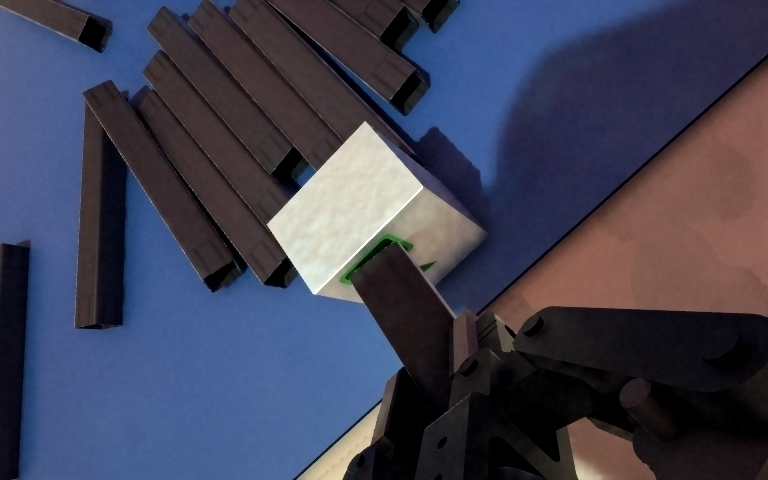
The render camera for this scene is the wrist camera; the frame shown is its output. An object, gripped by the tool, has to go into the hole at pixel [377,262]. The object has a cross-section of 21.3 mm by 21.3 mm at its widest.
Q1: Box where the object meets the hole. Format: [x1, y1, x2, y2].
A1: [310, 150, 530, 370]
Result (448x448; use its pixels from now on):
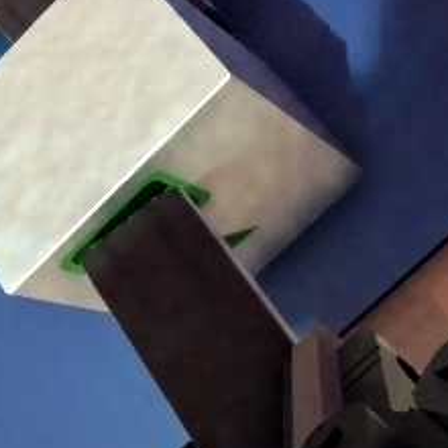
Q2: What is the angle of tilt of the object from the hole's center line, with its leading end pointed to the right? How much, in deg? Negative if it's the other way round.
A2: 2
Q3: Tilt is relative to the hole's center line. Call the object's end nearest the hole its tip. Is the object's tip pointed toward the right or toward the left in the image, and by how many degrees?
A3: Toward the right, 2°
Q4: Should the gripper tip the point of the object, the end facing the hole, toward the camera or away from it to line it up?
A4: Toward the camera
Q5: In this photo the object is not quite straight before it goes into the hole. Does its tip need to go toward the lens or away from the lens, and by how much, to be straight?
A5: Toward the lens, 6°
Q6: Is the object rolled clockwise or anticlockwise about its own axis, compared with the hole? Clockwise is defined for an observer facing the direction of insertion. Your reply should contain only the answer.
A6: Clockwise
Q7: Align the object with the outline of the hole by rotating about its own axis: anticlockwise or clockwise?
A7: Anticlockwise
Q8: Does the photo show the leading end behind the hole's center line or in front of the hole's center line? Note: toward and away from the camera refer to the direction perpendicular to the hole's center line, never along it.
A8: In front
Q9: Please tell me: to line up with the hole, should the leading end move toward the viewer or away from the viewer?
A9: Away
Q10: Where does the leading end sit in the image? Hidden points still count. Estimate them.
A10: (147, 242)
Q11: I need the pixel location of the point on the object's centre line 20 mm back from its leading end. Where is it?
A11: (207, 329)
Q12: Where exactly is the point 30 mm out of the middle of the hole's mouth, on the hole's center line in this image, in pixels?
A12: (231, 353)
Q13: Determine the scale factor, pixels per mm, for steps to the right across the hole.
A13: 5.3
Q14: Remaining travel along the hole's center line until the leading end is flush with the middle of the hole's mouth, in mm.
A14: 8.8 mm
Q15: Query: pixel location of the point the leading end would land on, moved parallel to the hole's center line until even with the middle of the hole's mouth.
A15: (120, 206)
